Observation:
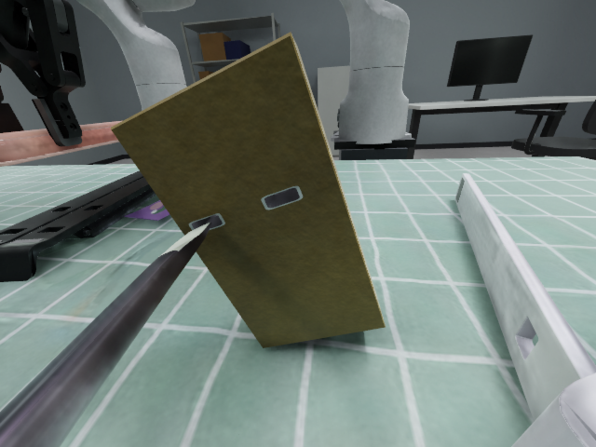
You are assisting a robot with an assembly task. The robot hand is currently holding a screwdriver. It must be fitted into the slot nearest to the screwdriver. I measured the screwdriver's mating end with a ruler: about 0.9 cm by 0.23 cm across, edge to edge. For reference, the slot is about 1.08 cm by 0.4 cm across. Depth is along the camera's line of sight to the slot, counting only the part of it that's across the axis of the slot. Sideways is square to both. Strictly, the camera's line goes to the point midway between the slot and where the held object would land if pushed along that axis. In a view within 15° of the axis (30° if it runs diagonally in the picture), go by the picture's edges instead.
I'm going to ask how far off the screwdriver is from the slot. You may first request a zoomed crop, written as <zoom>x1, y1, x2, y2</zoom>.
<zoom>120, 200, 250, 330</zoom>
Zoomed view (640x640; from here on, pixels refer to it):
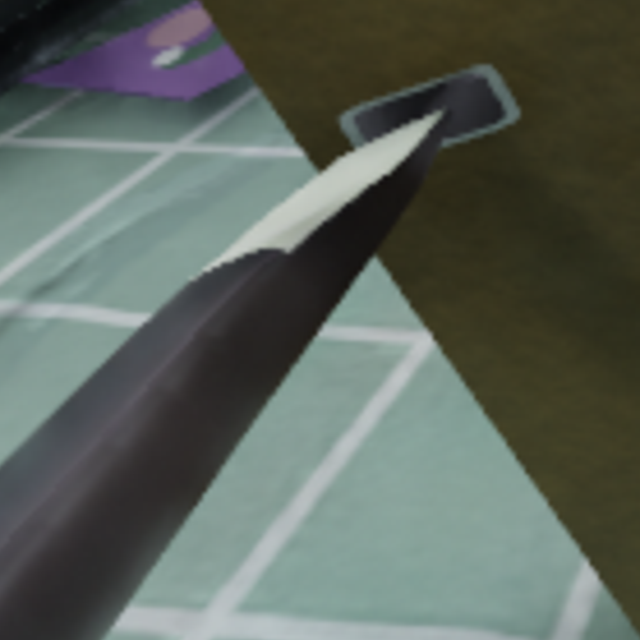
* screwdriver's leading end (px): [397, 137]
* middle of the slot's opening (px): [428, 117]
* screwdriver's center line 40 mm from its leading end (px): [101, 488]
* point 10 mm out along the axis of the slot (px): [356, 195]
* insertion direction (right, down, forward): [0.09, -0.47, 0.88]
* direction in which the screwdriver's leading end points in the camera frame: [-0.15, -0.27, 0.95]
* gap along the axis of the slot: 2.3 mm
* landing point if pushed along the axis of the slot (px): [412, 121]

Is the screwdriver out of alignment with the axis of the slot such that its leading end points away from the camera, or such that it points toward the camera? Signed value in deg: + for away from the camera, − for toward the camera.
18

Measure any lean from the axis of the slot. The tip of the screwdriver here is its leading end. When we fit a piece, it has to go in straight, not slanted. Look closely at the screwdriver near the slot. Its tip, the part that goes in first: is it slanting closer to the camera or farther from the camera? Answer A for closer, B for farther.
B

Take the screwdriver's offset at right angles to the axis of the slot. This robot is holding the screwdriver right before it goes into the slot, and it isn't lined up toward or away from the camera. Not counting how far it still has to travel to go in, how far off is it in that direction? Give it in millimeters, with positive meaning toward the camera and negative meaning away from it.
-1.1 mm

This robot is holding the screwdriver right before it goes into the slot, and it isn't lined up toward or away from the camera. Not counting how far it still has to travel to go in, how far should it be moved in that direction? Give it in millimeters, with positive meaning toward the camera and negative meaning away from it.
+1.1 mm

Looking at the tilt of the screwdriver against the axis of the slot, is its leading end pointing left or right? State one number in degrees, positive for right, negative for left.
-1
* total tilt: 18 degrees
